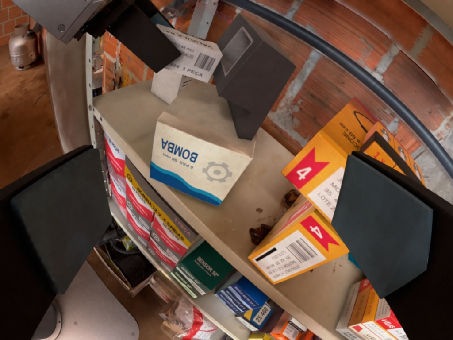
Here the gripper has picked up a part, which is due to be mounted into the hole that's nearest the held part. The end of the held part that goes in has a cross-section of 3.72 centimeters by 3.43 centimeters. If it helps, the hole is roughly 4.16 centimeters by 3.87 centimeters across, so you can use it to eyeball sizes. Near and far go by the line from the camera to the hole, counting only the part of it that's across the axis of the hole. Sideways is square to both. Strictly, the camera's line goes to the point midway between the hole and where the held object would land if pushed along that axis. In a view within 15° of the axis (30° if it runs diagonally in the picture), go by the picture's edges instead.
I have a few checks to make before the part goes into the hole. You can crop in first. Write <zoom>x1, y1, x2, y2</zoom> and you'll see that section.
<zoom>160, 10, 270, 120</zoom>
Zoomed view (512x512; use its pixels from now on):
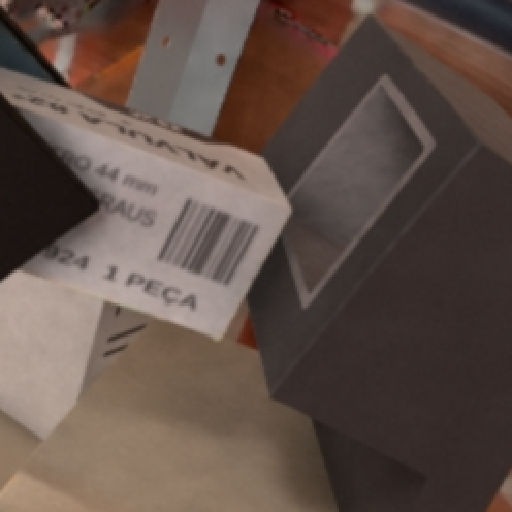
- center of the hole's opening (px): (346, 183)
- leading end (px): (243, 246)
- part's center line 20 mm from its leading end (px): (163, 214)
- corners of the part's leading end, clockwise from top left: (265, 158), (296, 210), (220, 343), (199, 276)
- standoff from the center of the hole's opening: 6 mm
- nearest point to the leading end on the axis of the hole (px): (322, 168)
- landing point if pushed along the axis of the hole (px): (267, 258)

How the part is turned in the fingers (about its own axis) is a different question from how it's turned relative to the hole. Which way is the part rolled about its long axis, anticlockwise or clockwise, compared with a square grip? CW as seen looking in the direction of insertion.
anticlockwise

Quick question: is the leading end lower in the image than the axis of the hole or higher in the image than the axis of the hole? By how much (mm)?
23 mm lower

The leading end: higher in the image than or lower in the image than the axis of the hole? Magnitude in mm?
23 mm lower

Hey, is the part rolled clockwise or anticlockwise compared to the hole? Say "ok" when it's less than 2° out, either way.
anticlockwise

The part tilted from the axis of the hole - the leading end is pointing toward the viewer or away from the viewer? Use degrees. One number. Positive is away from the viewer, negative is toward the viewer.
-1

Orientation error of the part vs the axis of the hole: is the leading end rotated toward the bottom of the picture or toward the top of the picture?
up

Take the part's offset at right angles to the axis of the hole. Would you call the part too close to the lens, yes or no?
No

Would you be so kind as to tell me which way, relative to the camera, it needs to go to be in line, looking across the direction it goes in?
Toward the camera
